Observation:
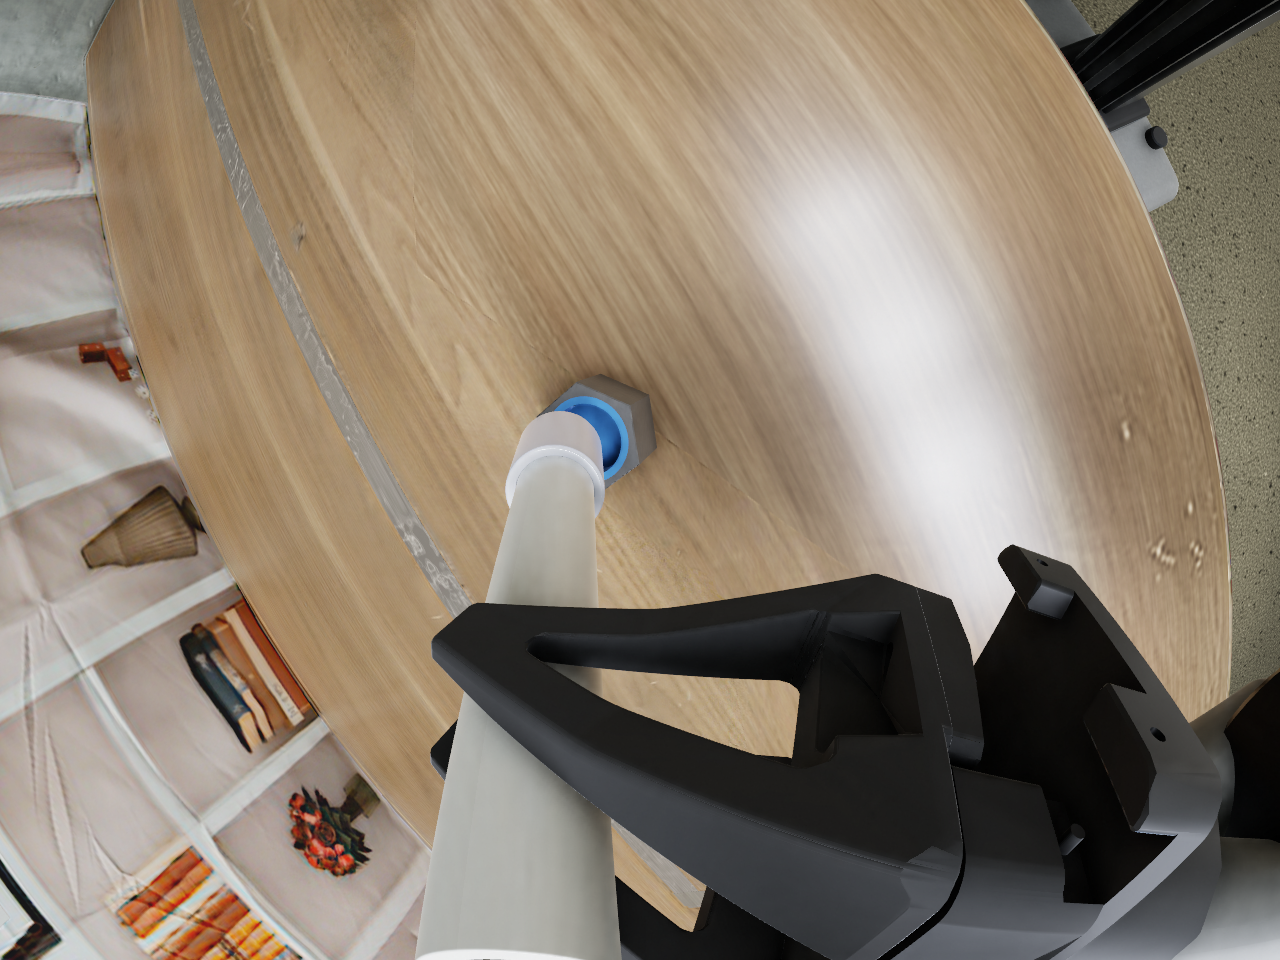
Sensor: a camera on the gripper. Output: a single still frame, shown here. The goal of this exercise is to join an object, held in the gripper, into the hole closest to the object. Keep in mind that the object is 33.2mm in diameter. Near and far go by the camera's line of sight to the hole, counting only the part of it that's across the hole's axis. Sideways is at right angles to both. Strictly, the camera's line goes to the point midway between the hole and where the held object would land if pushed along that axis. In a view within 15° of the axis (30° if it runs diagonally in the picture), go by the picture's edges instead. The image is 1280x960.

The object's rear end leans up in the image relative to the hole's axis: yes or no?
no
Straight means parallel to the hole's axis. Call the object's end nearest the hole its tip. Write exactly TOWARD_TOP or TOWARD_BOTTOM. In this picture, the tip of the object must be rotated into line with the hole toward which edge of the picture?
TOWARD_BOTTOM
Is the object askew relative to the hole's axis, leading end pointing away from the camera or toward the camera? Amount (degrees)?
away, 15 degrees
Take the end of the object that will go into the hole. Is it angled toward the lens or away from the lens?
Away from the lens
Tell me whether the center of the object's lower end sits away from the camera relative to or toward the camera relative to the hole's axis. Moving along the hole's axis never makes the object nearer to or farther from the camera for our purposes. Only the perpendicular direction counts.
toward
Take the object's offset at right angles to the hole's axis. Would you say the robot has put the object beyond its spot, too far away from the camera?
No
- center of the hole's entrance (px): [586, 440]
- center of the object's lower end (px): [560, 450]
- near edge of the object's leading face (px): [593, 426]
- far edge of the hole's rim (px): [558, 457]
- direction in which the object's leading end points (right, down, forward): [-0.09, -0.39, 0.92]
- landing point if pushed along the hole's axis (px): [592, 431]
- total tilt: 22 degrees
